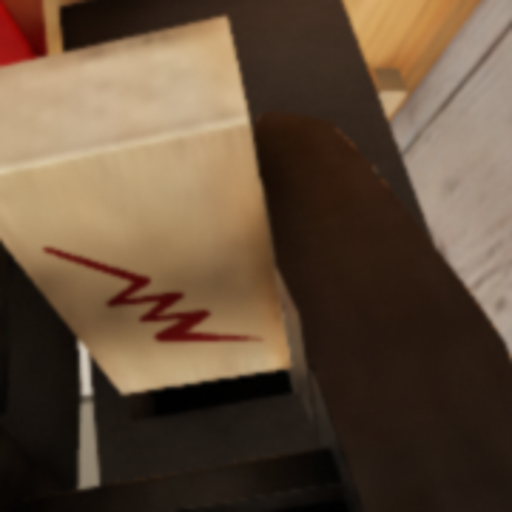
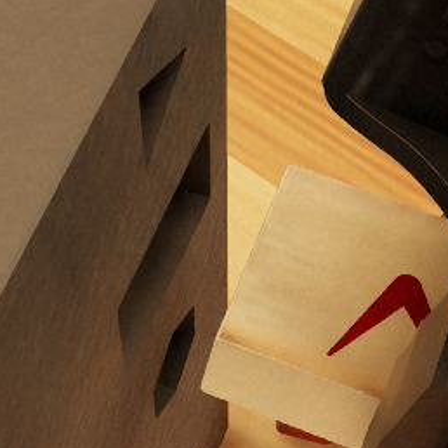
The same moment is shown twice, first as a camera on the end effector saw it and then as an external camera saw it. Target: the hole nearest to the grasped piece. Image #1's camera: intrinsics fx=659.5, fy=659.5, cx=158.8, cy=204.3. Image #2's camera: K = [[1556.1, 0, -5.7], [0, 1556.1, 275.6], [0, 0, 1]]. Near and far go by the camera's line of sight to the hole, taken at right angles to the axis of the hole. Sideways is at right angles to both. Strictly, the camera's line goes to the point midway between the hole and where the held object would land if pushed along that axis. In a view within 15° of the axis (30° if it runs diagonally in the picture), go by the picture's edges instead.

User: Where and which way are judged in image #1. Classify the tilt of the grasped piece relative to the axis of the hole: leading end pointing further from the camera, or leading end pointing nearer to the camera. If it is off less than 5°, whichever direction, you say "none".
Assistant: Nearer
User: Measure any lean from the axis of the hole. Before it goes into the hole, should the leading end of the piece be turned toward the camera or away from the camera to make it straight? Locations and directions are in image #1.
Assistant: away
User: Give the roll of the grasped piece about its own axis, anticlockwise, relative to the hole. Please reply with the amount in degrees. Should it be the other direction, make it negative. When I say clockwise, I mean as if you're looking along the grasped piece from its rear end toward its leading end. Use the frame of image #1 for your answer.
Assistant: -2
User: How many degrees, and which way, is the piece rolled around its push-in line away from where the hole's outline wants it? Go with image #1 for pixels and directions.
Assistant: 2° clockwise.
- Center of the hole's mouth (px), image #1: x=206, y=356
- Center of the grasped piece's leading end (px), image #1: x=200, y=340
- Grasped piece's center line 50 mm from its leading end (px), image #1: x=126, y=161
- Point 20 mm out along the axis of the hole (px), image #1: x=192, y=323
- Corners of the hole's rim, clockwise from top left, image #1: x=119, y=324, x=278, y=294, x=302, y=391, x=130, y=421
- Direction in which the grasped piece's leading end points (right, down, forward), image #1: [0.21, 0.56, 0.80]
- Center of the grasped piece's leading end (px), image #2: x=241, y=275
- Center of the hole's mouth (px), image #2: x=167, y=250
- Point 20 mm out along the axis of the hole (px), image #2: x=311, y=297
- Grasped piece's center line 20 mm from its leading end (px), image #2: x=389, y=330
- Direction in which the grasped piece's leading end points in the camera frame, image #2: [-0.91, -0.35, 0.21]
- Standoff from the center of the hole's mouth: 10.5 mm
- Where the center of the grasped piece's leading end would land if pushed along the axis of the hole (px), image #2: x=166, y=251
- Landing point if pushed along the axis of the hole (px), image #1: x=207, y=356
